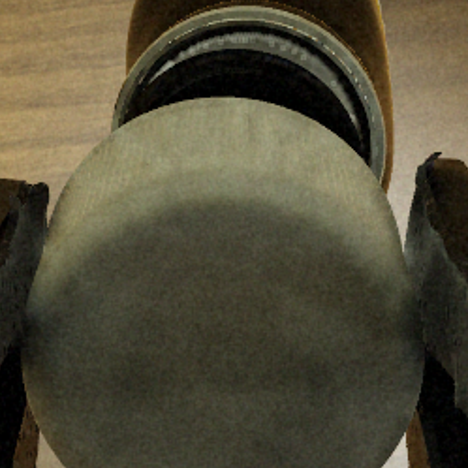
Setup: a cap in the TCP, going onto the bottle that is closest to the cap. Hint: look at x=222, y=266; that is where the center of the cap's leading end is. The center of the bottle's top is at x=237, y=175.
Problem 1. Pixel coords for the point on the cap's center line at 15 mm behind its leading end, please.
x=222, y=362
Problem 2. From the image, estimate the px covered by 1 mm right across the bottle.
10.5
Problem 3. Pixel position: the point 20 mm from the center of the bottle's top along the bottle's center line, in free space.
x=216, y=244
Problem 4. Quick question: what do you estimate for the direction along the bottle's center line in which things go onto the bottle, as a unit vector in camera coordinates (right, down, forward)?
[0.11, -0.10, 0.99]
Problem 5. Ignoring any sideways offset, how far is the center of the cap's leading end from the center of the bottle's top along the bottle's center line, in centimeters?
1.46 cm
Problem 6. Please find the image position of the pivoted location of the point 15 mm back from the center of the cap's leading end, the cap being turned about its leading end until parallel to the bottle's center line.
x=202, y=340
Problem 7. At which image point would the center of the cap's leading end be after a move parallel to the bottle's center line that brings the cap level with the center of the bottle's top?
x=236, y=213
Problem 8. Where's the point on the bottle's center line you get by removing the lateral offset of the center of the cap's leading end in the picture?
x=223, y=222
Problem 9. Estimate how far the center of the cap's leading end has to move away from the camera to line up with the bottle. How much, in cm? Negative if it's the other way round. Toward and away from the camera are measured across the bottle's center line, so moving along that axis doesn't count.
-0.36
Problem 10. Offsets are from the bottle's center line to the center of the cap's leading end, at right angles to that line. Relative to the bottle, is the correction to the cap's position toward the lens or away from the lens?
Toward the lens
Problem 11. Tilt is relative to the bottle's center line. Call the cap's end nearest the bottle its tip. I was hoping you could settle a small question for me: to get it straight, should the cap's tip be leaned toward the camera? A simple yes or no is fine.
No
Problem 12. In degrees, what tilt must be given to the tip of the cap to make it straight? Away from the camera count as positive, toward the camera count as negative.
+5°
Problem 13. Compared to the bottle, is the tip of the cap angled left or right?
Left.
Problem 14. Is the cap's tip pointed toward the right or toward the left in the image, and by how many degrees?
Toward the left, 7°
